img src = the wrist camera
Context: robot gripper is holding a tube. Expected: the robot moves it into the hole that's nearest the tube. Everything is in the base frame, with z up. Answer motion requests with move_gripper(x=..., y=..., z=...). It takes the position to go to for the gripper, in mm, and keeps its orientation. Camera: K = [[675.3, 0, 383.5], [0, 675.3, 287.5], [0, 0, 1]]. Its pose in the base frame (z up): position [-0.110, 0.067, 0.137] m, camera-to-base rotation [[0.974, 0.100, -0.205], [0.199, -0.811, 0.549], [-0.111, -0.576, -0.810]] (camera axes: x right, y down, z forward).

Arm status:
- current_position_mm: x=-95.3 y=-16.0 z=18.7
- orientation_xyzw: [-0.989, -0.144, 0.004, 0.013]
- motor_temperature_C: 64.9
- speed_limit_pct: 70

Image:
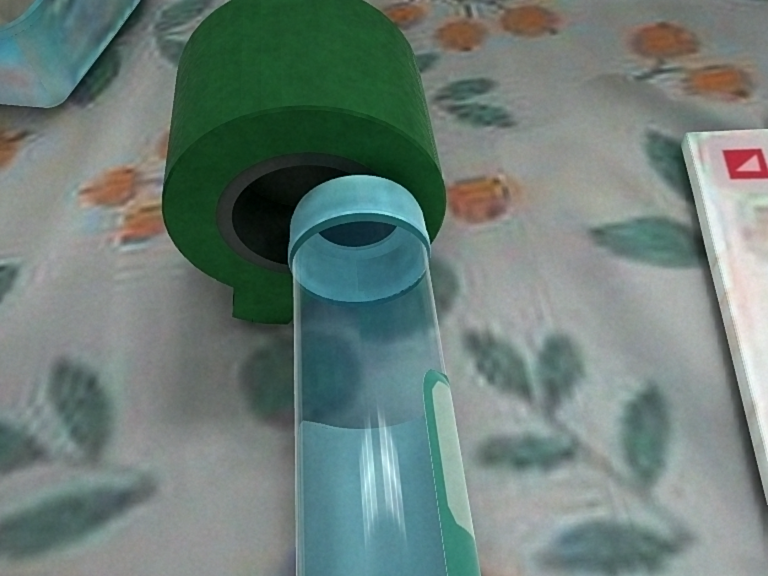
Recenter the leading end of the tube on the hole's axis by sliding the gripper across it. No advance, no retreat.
move_gripper(x=-106.7, y=-19.6, z=16.3)
